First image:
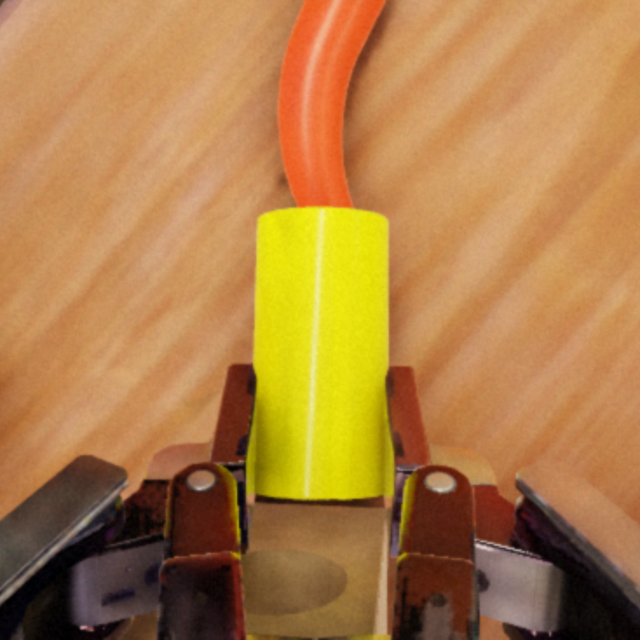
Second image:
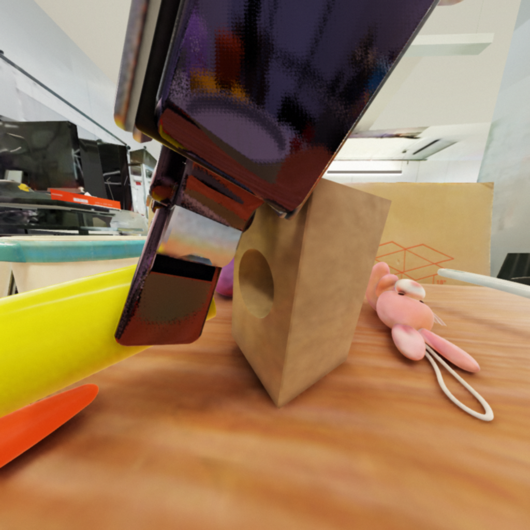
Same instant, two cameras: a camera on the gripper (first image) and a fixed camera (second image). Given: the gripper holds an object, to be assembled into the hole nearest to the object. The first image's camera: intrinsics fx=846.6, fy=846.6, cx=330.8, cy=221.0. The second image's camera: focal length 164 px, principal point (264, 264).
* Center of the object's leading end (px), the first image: (319, 490)
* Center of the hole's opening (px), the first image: (276, 579)
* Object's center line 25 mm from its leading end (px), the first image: (320, 372)
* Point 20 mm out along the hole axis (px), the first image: (276, 487)
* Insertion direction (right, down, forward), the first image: [0.00, 1.00, 0.04]
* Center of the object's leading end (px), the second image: (203, 283)
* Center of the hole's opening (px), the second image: (253, 283)
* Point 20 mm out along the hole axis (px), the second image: (207, 290)
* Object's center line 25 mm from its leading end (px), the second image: (132, 308)
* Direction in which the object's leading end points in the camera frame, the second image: [0.82, -0.30, 0.49]
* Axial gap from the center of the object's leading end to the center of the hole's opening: 19.5 mm
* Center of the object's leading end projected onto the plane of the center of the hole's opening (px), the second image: (244, 277)
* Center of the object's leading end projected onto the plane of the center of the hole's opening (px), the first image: (319, 580)
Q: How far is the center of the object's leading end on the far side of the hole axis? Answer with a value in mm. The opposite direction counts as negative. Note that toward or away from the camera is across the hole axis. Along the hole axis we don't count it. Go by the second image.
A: 8.7
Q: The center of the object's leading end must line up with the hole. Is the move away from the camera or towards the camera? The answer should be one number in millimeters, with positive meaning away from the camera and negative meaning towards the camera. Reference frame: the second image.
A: -8.7
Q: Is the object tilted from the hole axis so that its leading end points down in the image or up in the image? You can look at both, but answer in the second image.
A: Up
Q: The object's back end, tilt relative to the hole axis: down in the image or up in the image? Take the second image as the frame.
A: Down
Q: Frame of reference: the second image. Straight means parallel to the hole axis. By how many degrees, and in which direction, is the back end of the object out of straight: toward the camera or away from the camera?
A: 5°, away from the camera
